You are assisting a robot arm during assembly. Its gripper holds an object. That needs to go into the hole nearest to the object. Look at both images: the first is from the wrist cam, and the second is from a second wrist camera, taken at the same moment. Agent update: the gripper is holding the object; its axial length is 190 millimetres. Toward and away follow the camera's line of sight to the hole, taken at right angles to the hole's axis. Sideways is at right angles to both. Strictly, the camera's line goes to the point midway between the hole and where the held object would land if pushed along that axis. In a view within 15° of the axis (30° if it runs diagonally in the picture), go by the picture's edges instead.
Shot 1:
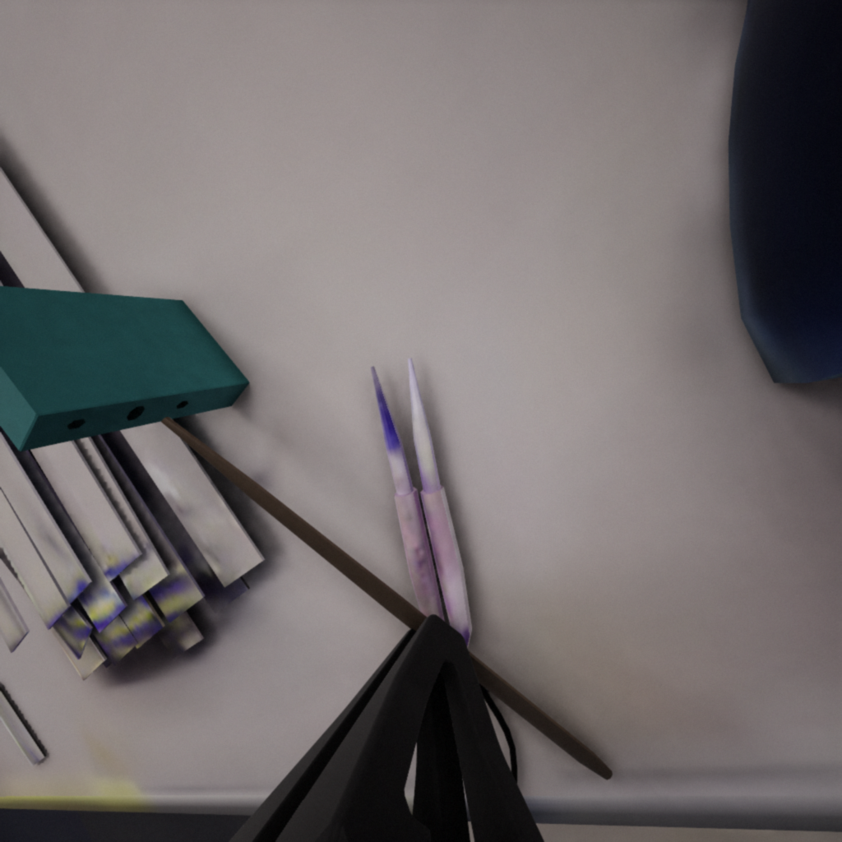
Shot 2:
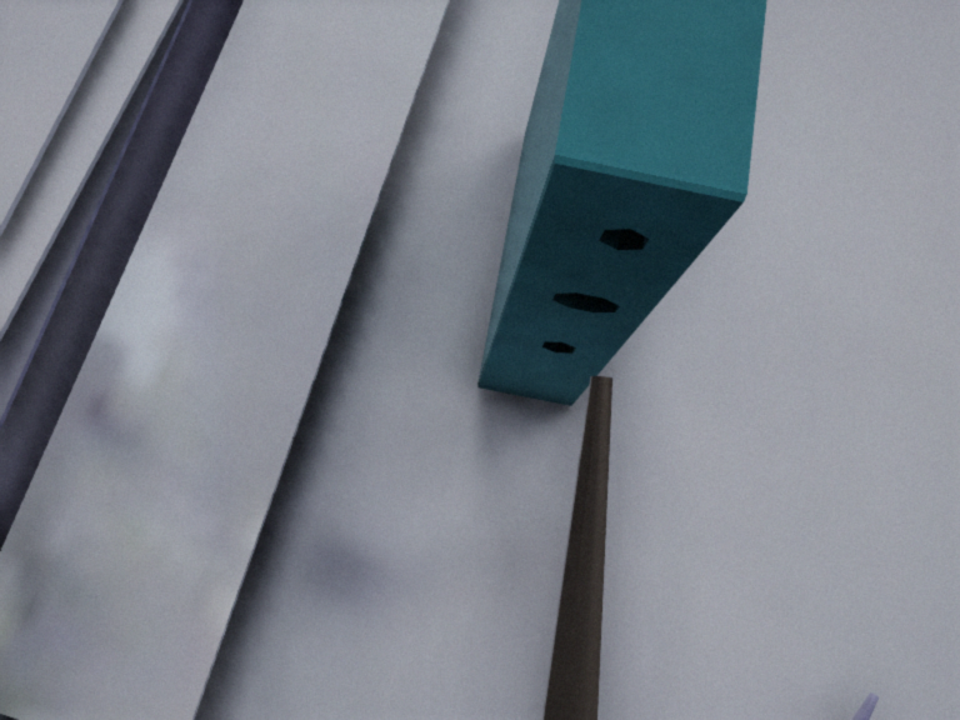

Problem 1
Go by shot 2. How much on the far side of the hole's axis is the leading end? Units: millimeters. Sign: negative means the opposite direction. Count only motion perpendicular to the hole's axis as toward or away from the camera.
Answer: 4.5
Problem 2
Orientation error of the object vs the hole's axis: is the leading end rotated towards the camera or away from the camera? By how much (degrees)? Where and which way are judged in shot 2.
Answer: towards, 12°
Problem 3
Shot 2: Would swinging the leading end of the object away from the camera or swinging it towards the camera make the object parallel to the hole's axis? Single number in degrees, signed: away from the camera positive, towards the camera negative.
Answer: 12
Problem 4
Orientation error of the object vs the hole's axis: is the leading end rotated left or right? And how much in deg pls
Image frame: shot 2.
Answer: left, 3°
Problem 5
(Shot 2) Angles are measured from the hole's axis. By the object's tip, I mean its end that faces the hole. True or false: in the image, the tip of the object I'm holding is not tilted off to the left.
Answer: False
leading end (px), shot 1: (165, 419)
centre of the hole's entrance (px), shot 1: (135, 413)
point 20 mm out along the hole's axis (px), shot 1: (174, 462)
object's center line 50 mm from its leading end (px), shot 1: (289, 519)
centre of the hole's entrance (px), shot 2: (585, 303)
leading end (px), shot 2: (601, 377)
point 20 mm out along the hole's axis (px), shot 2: (556, 489)
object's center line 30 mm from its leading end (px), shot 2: (575, 660)
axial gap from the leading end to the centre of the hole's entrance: 6.5 mm
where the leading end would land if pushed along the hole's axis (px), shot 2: (609, 321)
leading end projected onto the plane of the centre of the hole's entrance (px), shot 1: (152, 403)
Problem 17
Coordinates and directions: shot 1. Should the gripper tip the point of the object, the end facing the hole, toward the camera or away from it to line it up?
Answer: Away from it
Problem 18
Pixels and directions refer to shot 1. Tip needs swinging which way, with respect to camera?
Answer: Away from the camera.
